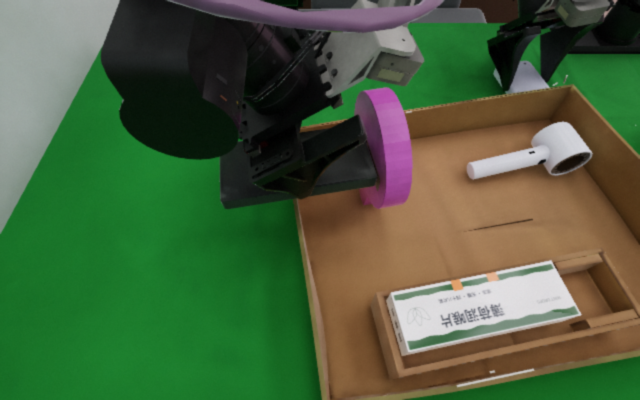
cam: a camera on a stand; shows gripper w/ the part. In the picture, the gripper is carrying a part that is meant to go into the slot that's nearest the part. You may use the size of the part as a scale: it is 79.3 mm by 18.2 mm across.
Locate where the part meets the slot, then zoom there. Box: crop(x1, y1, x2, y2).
crop(140, 80, 380, 320)
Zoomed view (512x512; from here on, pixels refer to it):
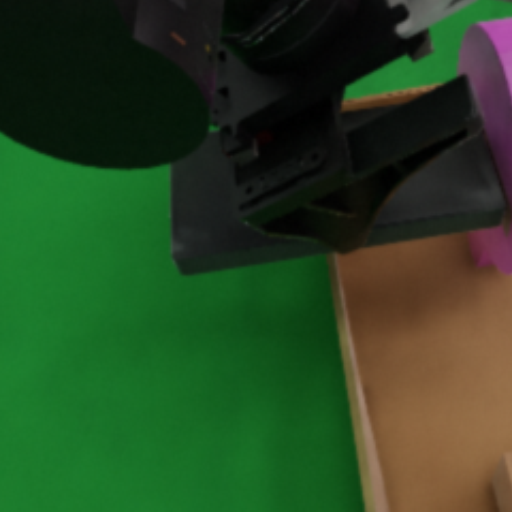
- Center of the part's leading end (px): [486, 157]
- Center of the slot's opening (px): [485, 152]
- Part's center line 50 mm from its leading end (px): [392, 171]
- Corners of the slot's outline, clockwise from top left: [469, 84], [507, 202], [503, 224], [466, 109]
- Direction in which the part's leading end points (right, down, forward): [0.99, -0.16, 0.07]
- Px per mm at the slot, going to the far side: 0.4
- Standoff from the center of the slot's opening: 3 mm
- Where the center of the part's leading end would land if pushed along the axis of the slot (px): [492, 156]
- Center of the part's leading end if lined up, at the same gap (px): [479, 153]

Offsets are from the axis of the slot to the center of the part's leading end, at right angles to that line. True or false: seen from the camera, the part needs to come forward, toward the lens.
False

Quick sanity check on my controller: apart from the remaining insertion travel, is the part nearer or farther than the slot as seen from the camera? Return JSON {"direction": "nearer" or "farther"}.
{"direction": "nearer"}

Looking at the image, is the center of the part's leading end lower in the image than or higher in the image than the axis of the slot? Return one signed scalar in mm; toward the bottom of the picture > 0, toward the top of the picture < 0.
2
